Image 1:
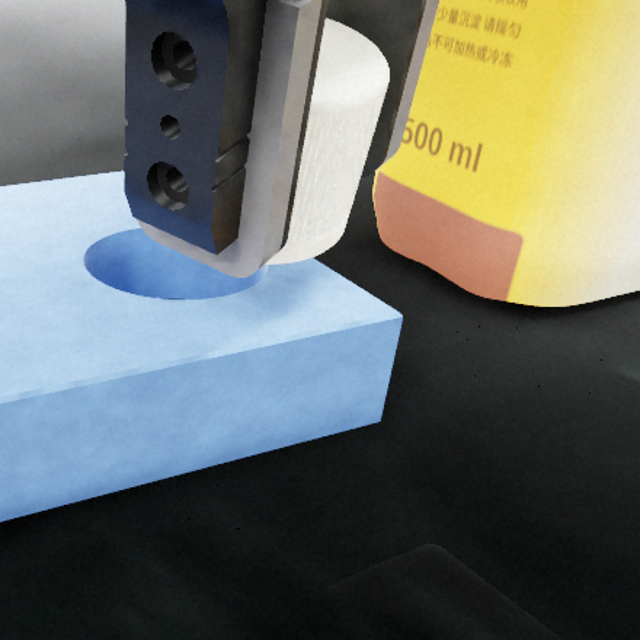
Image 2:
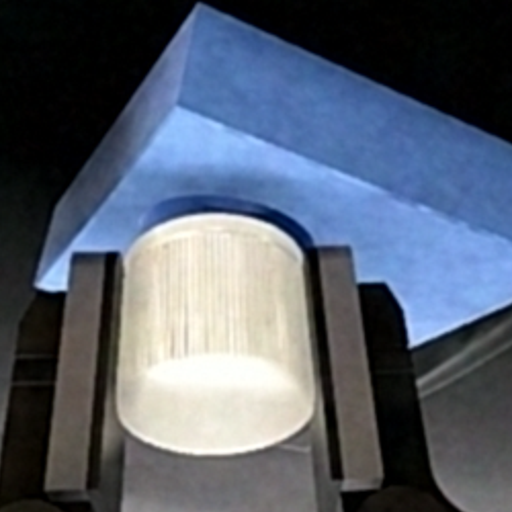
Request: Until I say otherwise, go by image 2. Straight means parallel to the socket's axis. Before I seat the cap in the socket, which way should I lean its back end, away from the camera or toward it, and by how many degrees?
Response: Away from the camera, by 12.4 degrees.
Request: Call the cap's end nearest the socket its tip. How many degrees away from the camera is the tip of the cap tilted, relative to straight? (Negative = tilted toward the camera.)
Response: 12.4°
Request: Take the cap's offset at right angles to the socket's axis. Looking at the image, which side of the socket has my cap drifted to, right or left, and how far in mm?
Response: Left, 1.2 mm
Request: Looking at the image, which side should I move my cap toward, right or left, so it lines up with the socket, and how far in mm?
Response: Right, 1.2 mm
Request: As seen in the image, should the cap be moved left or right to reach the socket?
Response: Right
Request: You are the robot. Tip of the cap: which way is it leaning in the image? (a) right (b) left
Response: b
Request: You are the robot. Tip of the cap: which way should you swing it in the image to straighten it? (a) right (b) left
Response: a
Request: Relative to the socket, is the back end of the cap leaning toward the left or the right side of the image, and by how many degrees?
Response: Toward the right side, 8.8 degrees
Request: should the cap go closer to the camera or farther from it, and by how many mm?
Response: farther from the camera, 14.6 mm
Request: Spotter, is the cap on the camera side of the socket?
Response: Yes
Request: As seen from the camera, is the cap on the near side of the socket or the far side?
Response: near
